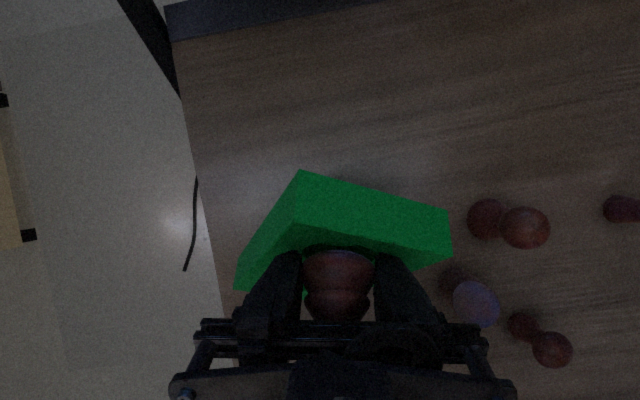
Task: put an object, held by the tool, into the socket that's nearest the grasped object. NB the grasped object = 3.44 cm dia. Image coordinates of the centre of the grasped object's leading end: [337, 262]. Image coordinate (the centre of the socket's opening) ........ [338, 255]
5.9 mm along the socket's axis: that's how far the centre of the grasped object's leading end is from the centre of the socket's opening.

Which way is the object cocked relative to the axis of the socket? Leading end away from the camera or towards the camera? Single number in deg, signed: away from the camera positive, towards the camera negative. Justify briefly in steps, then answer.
If it were straight, the object would be seen about 72° from end-on
It's seen about 66° from end-on
Its tail end leans 72 - 66 = 6° towards the camera, so its leading end points away from the camera
=> 6
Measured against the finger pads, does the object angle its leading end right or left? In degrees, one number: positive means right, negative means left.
1
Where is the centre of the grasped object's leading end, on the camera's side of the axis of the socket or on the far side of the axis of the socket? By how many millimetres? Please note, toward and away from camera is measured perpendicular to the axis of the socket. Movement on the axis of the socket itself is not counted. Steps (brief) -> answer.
Leading end at [337, 262], socket at [338, 255]
Gap along the axis ≈ 5.9 mm
Pushed straight in, it lands at [338, 249]
Its miss has a component of 5.7 px towards the camera
Scale that way ≈ 0.69 px/mm
Offset = 5.7 / 0.69 = 8.3 mm
=> 8.3 mm to the camera's side
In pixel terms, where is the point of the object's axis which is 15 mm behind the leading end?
[337, 293]
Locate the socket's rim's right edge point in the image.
[375, 257]
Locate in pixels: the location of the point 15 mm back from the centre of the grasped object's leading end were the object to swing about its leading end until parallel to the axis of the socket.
[336, 294]
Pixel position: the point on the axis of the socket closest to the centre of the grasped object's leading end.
[337, 267]
